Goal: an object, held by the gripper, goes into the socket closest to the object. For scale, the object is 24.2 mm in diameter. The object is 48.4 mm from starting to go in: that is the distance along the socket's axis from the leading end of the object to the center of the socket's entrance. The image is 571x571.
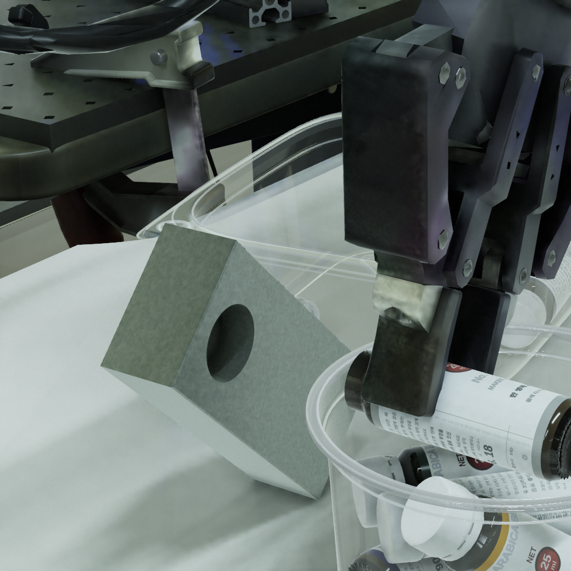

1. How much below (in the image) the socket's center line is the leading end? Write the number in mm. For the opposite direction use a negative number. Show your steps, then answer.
Leading end at (361, 379), socket at (230, 343)
Gap along the axis ≈ 48.4 mm
Pushed straight in, it lands at (229, 343)
Its miss has a component of 0.0 px toward the top of the picture
Scale that way ≈ 3.21 px/mm
Offset = 0.0 / 3.21 = 0.0 mm
=> 0.0
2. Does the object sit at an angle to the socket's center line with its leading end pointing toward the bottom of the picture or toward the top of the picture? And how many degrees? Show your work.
Leading end at (361, 379)
50 mm back along its center line: (509, 424)
If it were straight, that would be at (510, 421)
The difference has a component of 2.9 px toward the bottom of the picture
At about 3.54 px/mm, that's 2.9 / 3.54 = 0.8 mm
Its back end leans asin(0.8 / 50) = 1° that way, so its leading end points toward the top of the picture
=> up, 1°
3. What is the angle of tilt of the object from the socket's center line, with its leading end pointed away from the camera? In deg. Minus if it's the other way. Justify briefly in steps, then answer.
Leading end at (361, 379)
50 mm back along its center line: (509, 424)
If it were straight, that would be at (510, 421)
The difference has a component of 0.2 px further from the camera
At about 1.45 px/mm, that's 0.2 / 1.45 = 0.1 mm
Its back end leans asin(0.1 / 50) = 0° that way
=> 0
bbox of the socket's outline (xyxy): [206, 304, 254, 382]
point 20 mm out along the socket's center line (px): (283, 358)
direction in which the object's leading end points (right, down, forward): [-0.82, -0.23, 0.53]
